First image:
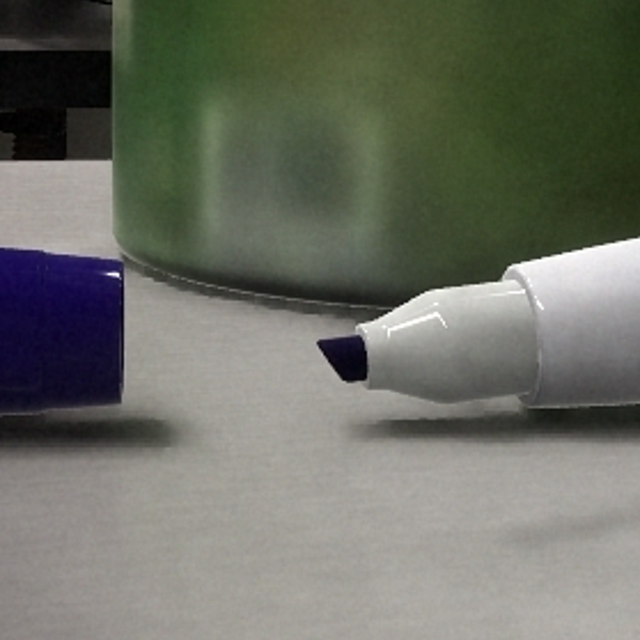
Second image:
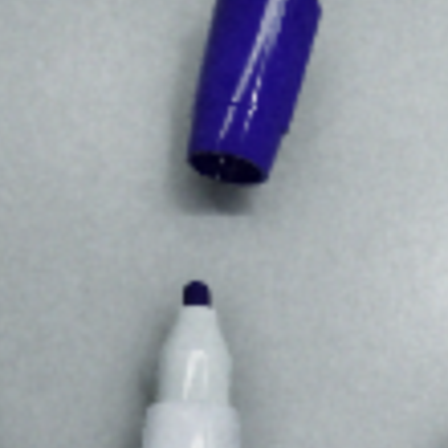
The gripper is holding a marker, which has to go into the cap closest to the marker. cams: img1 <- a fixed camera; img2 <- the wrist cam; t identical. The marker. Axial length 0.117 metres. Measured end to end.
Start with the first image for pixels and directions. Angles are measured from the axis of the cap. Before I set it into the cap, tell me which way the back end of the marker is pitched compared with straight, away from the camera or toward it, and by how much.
Away from the camera by 10.3°
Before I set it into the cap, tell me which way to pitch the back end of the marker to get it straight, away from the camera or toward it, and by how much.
Toward the camera by 10.3°
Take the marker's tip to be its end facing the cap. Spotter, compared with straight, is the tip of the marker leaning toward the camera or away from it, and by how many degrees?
Toward the camera, 10.3°
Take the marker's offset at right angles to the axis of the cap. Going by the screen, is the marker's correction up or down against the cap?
The correction is up on the screen.
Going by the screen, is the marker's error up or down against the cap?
The error is down on the screen.
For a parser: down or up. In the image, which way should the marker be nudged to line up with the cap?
up
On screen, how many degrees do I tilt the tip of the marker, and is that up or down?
7.6°, up
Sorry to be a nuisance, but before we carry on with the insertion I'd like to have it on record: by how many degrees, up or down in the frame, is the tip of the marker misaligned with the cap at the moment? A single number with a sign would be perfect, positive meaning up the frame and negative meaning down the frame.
-7.6°
